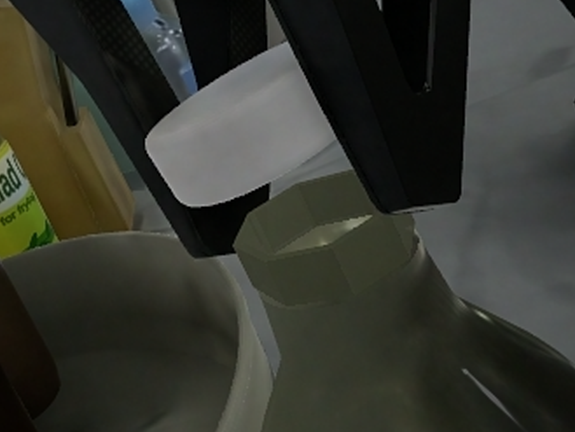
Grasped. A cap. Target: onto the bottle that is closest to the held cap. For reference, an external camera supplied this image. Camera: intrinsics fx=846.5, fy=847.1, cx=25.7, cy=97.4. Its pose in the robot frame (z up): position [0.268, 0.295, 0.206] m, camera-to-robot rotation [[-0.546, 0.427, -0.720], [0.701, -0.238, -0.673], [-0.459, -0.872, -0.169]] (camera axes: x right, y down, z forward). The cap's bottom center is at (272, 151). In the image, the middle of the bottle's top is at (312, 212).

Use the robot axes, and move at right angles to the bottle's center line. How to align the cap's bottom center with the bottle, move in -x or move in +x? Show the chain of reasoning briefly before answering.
Move right ≈ 1.5 mm, along [-0.49, 0.87, 0.00]
Move away from the camera ≈ 2.2 mm, along [-0.87, -0.49, 0.00]
x: 1.5 × -0.49 + 2.2 × -0.87 = -2.6 mm
So: -x
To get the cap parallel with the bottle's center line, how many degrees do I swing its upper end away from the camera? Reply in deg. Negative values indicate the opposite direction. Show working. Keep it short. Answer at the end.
Bottom at (272, 151)
10 mm back along its center line: (236, 95)
If it were straight, that would be at (244, 92)
The difference has a component of 1.8 px away from the camera
At about 1.86 px/mm, that's 1.8 / 1.86 = 1.0 mm
Its upper end leans asin(1.0 / 10) = 6° that way, so its bottom points toward the camera
So: -6
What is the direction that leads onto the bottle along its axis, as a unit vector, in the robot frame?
[0.00, 0.00, -1.00]
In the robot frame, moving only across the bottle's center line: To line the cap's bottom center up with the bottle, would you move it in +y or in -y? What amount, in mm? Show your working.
Move right ≈ 1.5 mm, along [-0.49, 0.87, 0.00]
Move away from the camera ≈ 2.2 mm, along [-0.87, -0.49, 0.00]
y: 1.5 × 0.87 + 2.2 × -0.49 = 0.2 mm
So: +y, 0.2 mm
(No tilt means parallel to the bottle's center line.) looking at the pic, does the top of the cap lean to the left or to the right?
left
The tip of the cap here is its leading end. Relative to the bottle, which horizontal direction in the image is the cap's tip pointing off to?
Right
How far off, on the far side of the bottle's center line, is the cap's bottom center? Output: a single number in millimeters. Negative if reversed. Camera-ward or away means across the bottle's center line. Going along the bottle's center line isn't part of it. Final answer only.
-2.2
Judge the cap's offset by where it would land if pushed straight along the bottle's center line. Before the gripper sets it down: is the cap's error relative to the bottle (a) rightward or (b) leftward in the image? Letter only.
b
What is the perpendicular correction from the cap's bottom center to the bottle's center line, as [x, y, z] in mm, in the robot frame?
[-2.6, 0.2, 0.0]
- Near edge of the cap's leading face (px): (283, 179)
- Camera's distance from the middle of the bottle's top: 13.8 cm
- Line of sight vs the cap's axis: 76°
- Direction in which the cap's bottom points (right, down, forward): [0.55, 0.84, 0.04]
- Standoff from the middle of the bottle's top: 12.4 mm
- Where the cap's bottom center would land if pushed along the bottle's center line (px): (305, 222)
